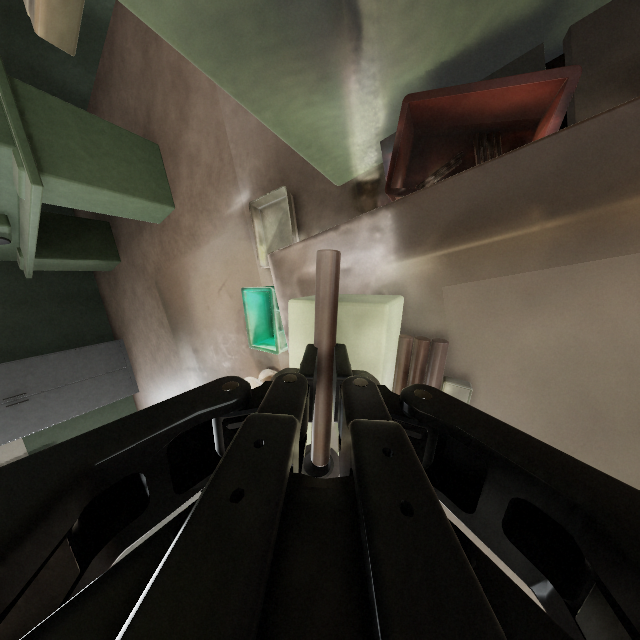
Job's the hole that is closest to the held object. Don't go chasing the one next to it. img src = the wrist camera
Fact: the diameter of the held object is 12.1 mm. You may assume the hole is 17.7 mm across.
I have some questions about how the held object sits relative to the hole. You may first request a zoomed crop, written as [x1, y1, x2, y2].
[270, 390, 370, 490]
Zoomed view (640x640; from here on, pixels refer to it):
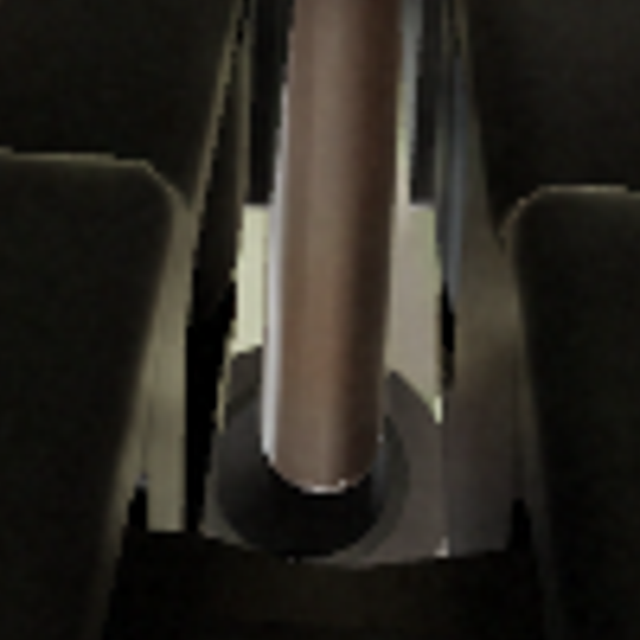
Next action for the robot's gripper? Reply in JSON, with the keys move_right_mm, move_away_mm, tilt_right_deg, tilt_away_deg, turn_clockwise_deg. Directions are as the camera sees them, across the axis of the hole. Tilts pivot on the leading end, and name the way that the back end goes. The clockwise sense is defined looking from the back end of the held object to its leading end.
{"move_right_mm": -1.9, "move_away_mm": -1.1, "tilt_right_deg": -1, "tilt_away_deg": -1, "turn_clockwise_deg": 0}
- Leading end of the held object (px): [321, 437]
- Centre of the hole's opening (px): [301, 468]
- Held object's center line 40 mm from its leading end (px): [336, 81]
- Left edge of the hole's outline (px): [210, 466]
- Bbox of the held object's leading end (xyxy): [260, 384, 382, 496]
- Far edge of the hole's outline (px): [303, 387]
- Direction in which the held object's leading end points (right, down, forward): [-0.03, 0.98, 0.22]
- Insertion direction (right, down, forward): [-0.02, 0.97, 0.24]
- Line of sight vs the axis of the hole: 40°
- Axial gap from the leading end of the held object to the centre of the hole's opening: 3 mm
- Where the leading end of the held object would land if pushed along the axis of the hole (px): [321, 457]
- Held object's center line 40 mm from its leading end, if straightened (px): [328, 85]
